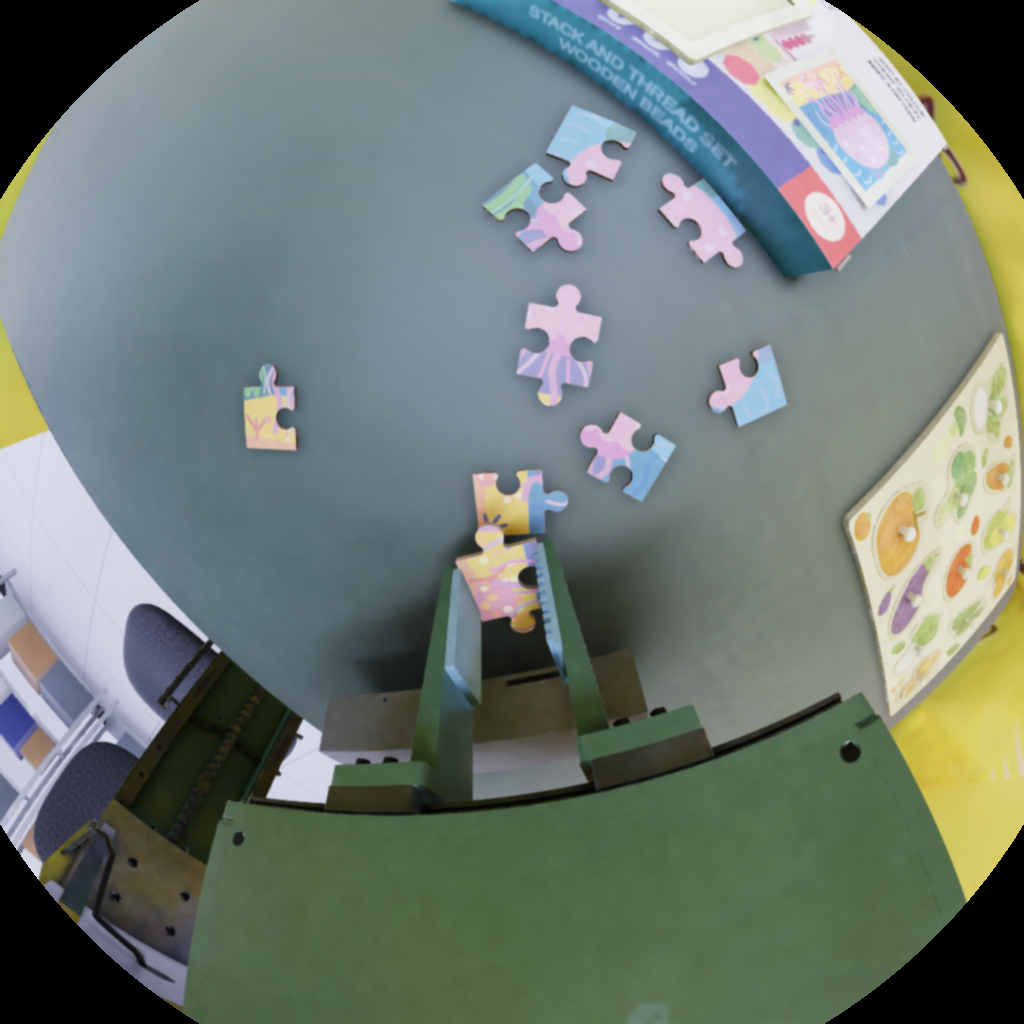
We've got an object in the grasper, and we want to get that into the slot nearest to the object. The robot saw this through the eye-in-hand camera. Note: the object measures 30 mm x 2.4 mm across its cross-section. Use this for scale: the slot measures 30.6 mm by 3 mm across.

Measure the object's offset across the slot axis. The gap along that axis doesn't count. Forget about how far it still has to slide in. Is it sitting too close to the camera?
No
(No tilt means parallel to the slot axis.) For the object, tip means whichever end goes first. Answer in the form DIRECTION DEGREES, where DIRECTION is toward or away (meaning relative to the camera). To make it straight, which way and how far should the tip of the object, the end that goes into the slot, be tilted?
away 13
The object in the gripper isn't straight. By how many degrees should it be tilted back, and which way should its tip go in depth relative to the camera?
13°, tip away from the camera
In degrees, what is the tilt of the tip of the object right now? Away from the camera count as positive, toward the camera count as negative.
-13°
